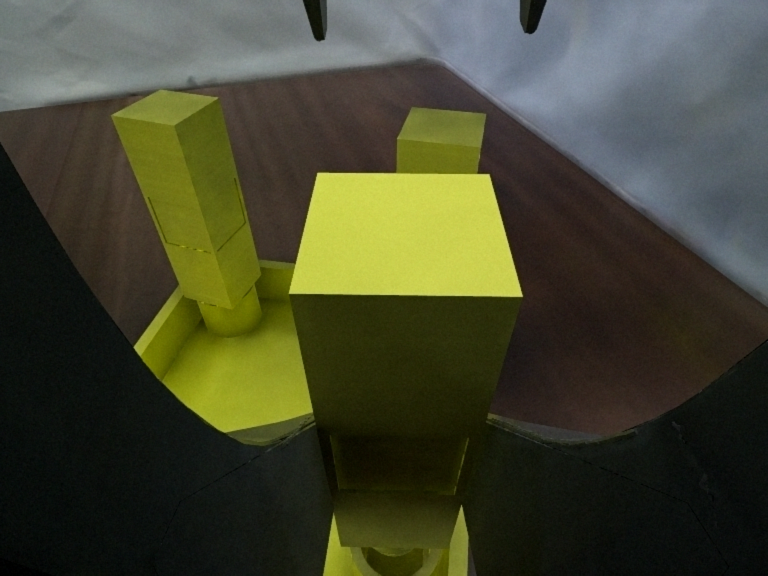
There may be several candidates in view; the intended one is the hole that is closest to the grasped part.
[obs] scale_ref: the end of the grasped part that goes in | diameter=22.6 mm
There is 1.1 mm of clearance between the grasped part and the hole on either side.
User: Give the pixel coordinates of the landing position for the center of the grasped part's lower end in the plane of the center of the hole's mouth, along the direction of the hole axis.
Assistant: x=393, y=532

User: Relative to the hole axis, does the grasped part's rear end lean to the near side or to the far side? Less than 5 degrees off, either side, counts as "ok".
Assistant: ok

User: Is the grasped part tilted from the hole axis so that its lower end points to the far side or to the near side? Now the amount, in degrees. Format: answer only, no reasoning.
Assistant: far side, 1 degree

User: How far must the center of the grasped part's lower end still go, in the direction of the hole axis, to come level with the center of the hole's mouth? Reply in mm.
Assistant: 8.6 mm

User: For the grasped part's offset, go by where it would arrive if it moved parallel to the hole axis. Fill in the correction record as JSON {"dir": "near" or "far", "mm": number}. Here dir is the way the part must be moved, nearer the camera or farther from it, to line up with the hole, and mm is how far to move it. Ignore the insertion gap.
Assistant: {"dir": "near", "mm": 1.6}

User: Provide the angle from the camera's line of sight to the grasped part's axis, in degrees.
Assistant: 19 degrees

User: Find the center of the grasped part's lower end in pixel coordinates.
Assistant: x=394, y=523

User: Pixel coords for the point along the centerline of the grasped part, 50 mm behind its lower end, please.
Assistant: x=396, y=454

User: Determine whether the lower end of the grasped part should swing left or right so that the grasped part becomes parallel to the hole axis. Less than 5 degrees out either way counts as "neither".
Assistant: neither

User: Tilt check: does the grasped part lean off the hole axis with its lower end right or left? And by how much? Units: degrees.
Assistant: 0 degrees

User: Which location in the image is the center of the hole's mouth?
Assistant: x=395, y=538
